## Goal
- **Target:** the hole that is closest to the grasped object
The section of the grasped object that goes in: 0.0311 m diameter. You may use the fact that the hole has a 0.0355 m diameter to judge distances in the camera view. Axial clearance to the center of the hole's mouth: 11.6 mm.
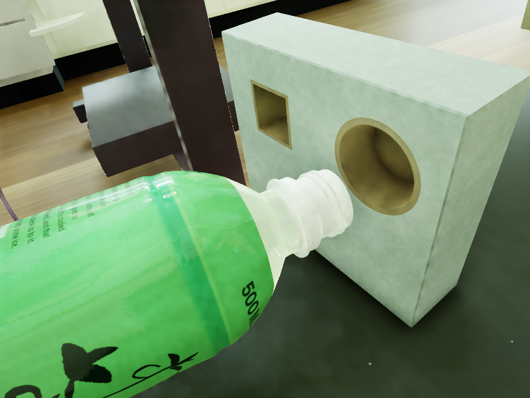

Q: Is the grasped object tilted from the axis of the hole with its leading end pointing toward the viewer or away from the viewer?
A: Toward

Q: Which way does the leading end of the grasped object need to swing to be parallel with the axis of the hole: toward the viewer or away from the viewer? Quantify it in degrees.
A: Away, 6°

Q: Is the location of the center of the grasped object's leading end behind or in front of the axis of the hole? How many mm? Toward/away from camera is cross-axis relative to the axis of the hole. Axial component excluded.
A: Behind, 16 mm

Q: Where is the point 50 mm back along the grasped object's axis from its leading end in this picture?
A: [221, 246]

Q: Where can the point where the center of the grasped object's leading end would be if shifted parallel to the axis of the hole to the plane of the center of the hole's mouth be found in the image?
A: [354, 185]

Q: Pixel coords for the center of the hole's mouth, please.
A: [373, 168]

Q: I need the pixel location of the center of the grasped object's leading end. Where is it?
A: [334, 198]

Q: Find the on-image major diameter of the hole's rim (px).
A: 94 px

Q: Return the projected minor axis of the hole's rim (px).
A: 62 px

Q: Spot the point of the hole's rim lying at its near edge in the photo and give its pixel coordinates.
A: [402, 149]

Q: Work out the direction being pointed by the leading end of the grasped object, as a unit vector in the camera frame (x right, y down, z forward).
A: [0.89, -0.36, 0.29]

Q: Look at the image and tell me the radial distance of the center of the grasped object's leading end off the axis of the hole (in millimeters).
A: 16 mm
